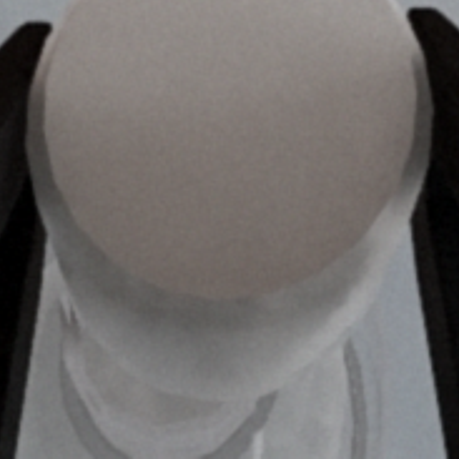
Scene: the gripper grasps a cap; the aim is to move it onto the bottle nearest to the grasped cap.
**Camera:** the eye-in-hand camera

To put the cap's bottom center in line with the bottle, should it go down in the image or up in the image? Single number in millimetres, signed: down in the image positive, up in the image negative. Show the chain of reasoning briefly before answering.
Bottom at [226, 197], bottle at [170, 306]
Gap along the axis ≈ 52.5 mm
Pushed straight on, it lands at [216, 313]
Its miss has a component of 6.8 px down in the image
Scale that way ≈ 7.65 px/mm
Offset = 6.8 / 7.65 = 0.9 mm
Answer: -0.9
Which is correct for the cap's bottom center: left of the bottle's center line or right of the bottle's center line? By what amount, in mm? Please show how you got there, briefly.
Bottom at [226, 197], bottle at [170, 306]
Gap along the axis ≈ 52.5 mm
Pushed straight on, it lands at [216, 313]
Its miss has a component of 46.2 px right
Scale that way ≈ 6.9 px/mm
Offset = 46.2 / 6.9 = 6.7 mm
Answer: right, 6.7 mm
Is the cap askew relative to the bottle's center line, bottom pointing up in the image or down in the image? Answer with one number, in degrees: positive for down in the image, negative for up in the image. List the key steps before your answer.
Bottom at [226, 197]
20 mm back along its center line: [228, 129]
If it were straight, that would be at [232, 129]
The difference has a component of 0.2 px up in the image
At about 10.75 px/mm, that's 0.2 / 10.75 = 0.0 mm
Its upper end leans asin(0.0 / 20) = 0° that way
Answer: 0
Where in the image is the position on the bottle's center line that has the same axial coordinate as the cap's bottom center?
[164, 189]
